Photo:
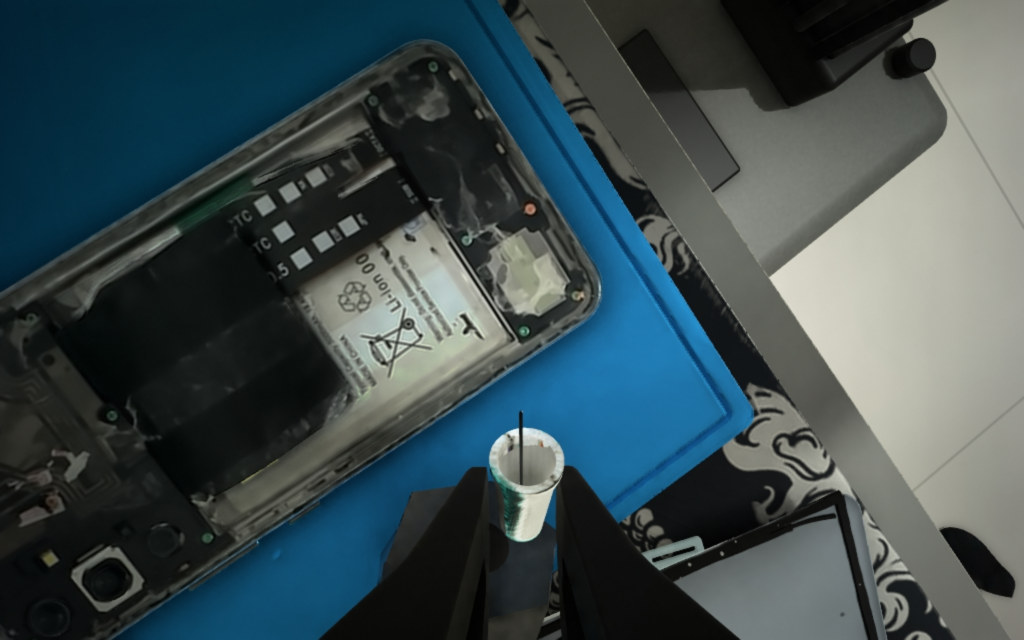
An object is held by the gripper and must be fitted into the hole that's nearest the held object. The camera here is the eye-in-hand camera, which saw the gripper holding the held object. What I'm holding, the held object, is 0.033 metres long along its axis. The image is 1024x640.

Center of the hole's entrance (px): (476, 544)
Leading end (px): (521, 523)
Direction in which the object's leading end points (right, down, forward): [-0.02, 0.69, 0.72]
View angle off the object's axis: 27°
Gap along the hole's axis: 7 mm
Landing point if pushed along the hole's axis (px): (513, 549)

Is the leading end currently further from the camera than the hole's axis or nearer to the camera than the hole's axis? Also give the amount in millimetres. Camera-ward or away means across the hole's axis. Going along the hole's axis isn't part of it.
2 mm further

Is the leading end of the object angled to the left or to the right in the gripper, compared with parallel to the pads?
Left

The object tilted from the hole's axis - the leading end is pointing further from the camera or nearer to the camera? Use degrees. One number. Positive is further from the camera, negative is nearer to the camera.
+17

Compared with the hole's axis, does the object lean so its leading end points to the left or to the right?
Right
